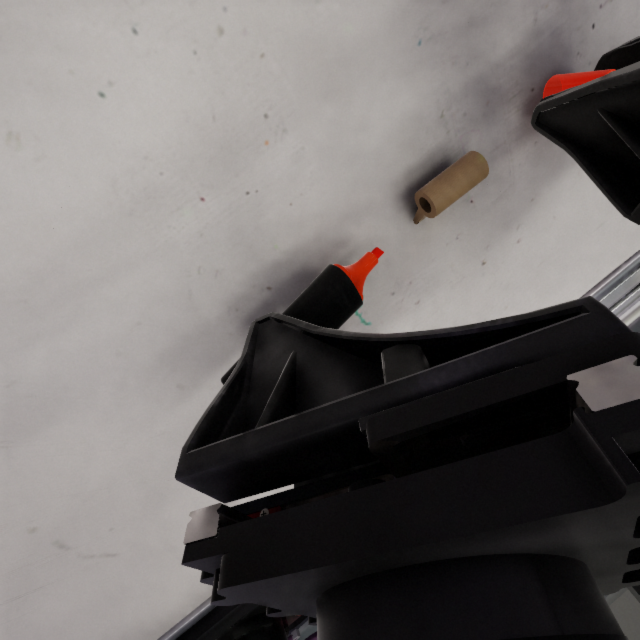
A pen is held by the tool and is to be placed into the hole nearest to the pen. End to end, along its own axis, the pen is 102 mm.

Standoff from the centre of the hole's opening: 32.5 mm
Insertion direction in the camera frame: [0.79, -0.61, 0.04]
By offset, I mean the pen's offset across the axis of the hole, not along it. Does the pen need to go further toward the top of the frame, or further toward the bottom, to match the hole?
Further toward the top
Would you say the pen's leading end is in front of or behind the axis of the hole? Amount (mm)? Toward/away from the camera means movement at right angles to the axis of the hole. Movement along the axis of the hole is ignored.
0.2 mm in front
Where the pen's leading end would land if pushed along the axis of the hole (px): (429, 211)
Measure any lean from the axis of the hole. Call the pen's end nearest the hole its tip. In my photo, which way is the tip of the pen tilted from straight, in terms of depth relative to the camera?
Away from the camera
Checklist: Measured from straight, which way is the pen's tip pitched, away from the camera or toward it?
The tip is pitched 11° away from the camera.
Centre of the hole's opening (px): (425, 205)
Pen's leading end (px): (381, 249)
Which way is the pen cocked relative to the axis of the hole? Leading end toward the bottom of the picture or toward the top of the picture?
Up
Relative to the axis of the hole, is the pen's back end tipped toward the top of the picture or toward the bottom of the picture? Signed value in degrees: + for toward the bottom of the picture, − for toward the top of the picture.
7
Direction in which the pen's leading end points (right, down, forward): [0.67, -0.70, 0.23]
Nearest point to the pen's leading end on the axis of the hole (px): (376, 242)
